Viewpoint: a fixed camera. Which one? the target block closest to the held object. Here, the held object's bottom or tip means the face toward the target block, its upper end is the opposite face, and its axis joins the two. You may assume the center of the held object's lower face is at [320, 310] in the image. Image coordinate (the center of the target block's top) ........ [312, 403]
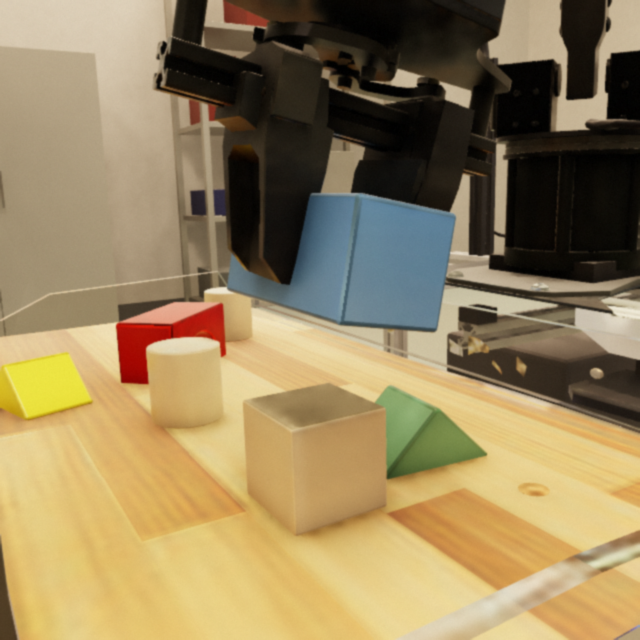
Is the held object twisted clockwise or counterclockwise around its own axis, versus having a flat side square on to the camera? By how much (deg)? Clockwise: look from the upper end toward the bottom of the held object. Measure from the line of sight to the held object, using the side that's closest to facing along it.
counterclockwise, 33°

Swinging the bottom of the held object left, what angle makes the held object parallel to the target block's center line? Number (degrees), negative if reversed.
-10

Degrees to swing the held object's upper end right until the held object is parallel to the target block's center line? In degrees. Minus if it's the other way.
-10

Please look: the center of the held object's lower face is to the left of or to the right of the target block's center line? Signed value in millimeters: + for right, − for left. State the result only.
3.2

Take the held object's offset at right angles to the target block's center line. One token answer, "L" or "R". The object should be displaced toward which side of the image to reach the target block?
L

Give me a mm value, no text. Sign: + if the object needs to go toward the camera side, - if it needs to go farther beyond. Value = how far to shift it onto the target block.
-3.1

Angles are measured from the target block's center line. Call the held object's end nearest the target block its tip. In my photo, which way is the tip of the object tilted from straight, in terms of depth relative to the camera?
Toward the camera
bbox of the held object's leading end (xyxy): [225, 290, 438, 333]
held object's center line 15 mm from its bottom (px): [329, 253]
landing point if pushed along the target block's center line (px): [323, 406]
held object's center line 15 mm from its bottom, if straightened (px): [319, 253]
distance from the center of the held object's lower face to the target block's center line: 4.4 mm
